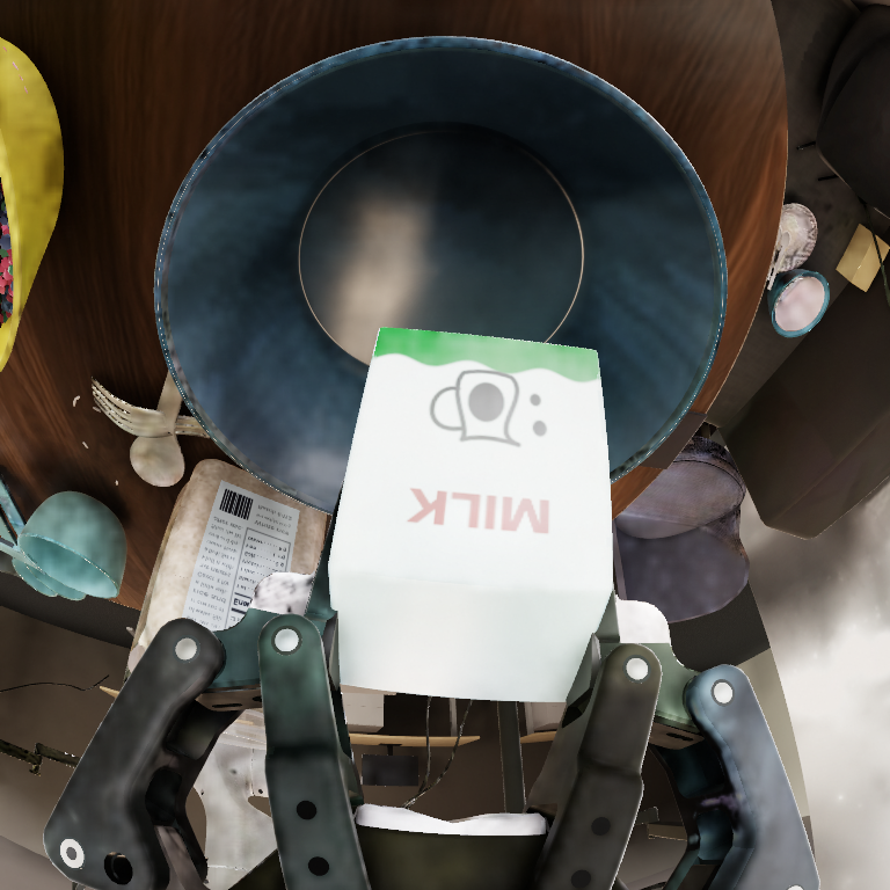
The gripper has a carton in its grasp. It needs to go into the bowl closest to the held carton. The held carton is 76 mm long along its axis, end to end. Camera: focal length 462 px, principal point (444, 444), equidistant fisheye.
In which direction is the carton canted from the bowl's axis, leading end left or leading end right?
right

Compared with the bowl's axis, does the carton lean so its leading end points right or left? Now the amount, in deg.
9° right

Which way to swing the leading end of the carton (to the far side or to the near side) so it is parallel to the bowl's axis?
far side

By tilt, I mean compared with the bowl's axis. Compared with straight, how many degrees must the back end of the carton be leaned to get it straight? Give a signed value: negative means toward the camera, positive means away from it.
-16°

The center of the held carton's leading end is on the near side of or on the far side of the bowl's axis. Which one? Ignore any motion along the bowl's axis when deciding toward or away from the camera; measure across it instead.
far side

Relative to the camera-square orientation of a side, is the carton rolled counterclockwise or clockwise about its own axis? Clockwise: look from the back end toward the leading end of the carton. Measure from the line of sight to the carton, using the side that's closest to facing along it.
clockwise

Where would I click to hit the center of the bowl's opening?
(445, 366)

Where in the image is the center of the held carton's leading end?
(480, 395)

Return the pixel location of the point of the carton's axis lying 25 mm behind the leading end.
(473, 481)

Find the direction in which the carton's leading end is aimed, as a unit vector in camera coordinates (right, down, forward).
[0.10, -0.89, 0.44]

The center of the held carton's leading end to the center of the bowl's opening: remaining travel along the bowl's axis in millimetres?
12.2 mm

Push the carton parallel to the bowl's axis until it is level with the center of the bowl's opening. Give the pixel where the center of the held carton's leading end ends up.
(476, 367)

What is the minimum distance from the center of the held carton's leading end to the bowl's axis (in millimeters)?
8.9
